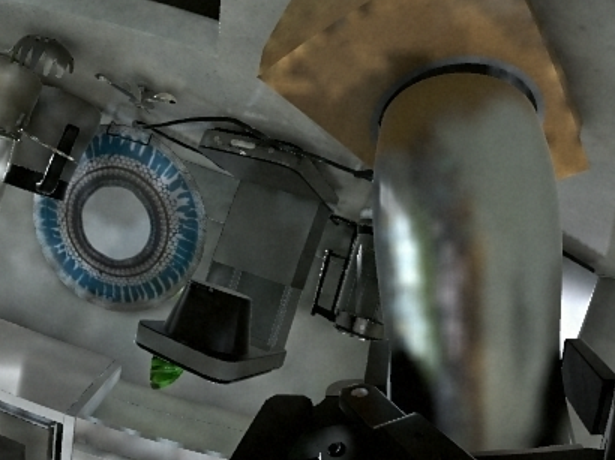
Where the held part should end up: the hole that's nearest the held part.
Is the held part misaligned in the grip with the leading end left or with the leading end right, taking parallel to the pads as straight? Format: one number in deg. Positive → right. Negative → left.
1
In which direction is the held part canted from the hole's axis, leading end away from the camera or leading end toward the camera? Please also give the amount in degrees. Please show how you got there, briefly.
If it were straight, the held part would be seen about 46° from end-on
It's seen about 50° from end-on
Its tail end leans 50 - 46 = 4° away from the camera, so its leading end points toward the camera
Final answer: 4 degrees toward
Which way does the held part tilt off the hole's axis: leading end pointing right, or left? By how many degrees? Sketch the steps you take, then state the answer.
Leading end at [459, 124]
50 mm back along its center line: [466, 207]
If it were straight, that would be at [478, 202]
The difference has a component of 13.3 px left
At about 2.19 px/mm, that's 13.3 / 2.19 = 6.1 mm
Its tail end leans asin(6.1 / 50) = 7° that way, so its leading end points right
Final answer: 7 degrees right
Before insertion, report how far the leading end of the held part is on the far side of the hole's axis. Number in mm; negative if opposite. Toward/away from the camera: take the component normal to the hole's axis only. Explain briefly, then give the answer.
Leading end at [459, 124], hole at [459, 126]
Gap along the axis ≈ 6.7 mm
Pushed straight in, it lands at [457, 116]
Its miss has a component of 10.4 px toward the camera
Scale that way ≈ 1.29 px/mm
Offset = 10.4 / 1.29 = 8.1 mm
Final answer: -8.1
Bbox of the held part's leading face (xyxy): [383, 71, 534, 166]
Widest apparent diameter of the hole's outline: 161 px
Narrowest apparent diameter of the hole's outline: 110 px
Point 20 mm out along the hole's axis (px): [466, 153]
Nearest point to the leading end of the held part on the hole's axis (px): [461, 135]
